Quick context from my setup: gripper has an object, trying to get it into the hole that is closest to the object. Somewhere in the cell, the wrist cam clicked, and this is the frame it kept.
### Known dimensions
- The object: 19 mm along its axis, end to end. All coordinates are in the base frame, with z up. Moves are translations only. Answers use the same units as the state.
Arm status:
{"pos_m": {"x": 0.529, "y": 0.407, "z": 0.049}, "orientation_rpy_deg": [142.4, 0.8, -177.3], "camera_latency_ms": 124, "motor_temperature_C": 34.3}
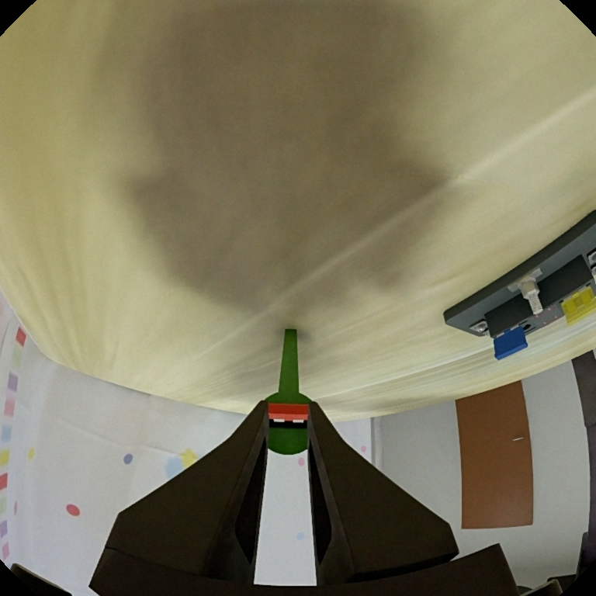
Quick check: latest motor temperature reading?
34.3 C
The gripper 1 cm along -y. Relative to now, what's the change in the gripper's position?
{"x": 0.000, "y": -0.010, "z": 0.000}
